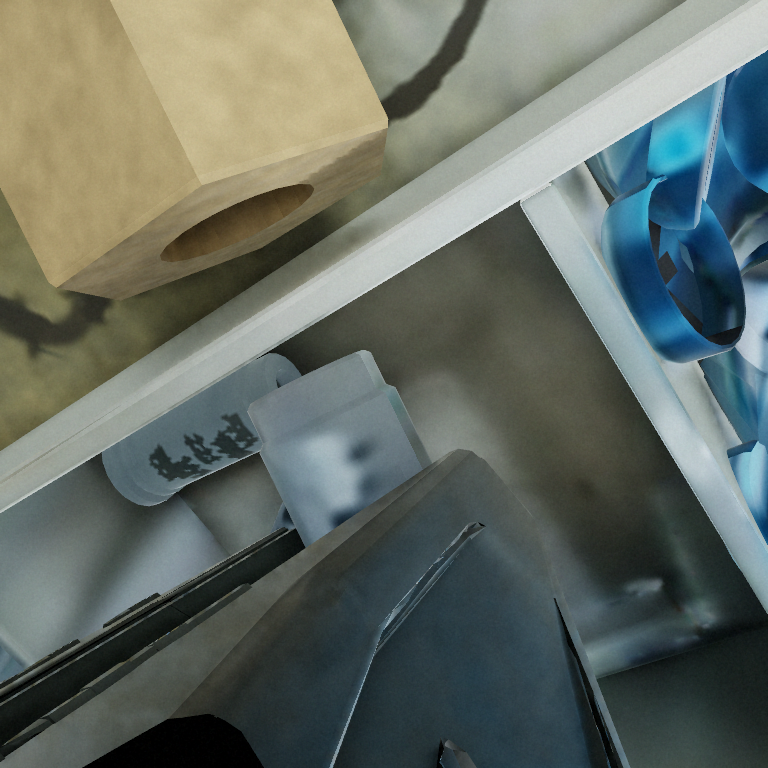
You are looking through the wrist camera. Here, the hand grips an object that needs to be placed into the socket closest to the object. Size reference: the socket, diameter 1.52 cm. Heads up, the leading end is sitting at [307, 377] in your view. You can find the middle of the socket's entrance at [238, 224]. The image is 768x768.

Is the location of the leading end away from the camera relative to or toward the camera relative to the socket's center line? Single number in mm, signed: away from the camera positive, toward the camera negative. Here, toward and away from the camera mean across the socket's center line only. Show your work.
Leading end at [307, 377], socket at [238, 224]
Gap along the axis ≈ 15.1 mm
Pushed straight in, it lands at [227, 216]
Its miss has a component of 12.1 px toward the camera
Scale that way ≈ 2.47 px/mm
Offset = 12.1 / 2.47 = 4.9 mm
Answer: -4.9

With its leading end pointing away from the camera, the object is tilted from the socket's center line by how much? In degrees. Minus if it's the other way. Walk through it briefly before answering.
If it were straight, the object would be seen about 91° from end-on
It's seen about 87° from end-on
Its back end leans 91 - 87 = 4° toward the camera, so its leading end points away from the camera
Answer: 4

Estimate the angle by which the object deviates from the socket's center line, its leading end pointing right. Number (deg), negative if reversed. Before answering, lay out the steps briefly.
Leading end at [307, 377]
10 mm back along its center line: [358, 483]
If it were straight, that would be at [358, 482]
The difference has a component of 0.5 px left
At about 11.76 px/mm, that's 0.5 / 11.76 = 0.0 mm
Its back end leans asin(0.0 / 10) = 0° that way
Answer: 0
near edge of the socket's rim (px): [230, 206]
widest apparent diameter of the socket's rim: 168 px
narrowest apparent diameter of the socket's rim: 35 px
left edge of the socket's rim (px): [160, 260]
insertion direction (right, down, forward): [-0.44, -0.90, -0.06]
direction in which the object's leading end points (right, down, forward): [-0.44, -0.90, 0.00]
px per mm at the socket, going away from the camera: 2.3
